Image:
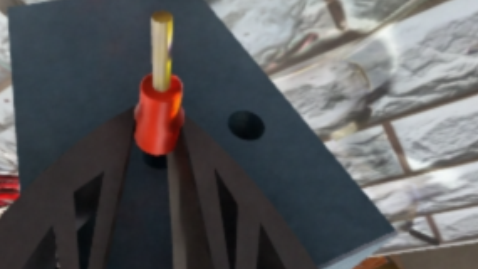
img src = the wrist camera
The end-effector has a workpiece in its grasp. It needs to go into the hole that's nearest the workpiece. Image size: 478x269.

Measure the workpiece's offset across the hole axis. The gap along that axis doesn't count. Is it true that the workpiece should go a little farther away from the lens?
Yes
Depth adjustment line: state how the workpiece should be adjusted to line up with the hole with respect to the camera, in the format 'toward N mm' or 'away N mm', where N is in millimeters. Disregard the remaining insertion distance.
away 9.8 mm
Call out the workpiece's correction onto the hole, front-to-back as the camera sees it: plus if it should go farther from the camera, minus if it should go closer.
+9.8 mm
